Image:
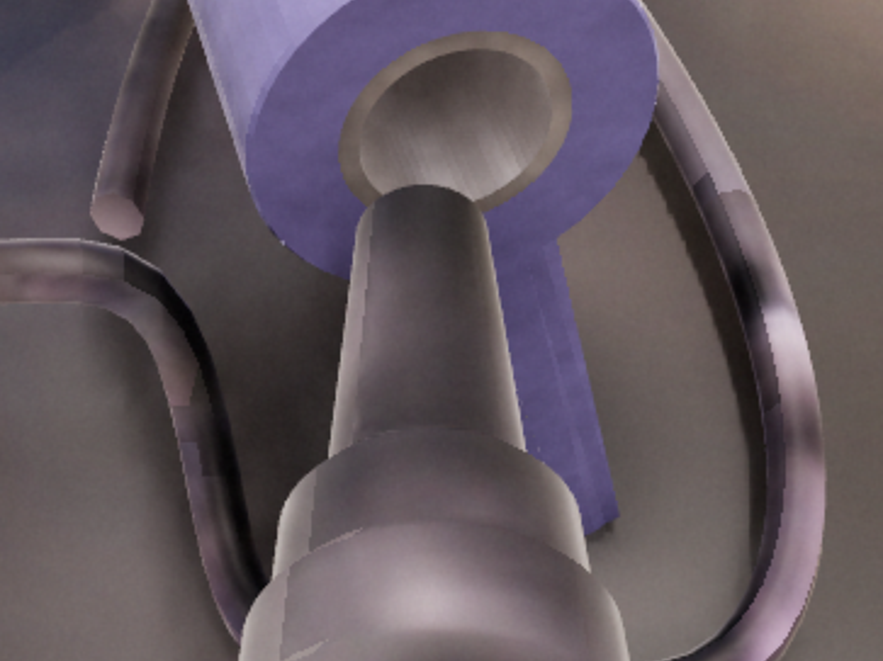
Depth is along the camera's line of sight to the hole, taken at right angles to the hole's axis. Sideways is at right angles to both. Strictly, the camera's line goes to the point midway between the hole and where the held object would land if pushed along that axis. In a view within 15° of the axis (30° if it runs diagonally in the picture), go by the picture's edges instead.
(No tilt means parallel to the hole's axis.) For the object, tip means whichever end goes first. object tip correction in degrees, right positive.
-13
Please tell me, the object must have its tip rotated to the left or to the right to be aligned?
To the left.
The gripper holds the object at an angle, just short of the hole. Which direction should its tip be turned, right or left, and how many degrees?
Left, 13 degrees
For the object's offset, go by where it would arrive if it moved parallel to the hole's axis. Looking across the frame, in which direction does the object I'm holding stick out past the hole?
To the left.
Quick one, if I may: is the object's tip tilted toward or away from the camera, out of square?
Away
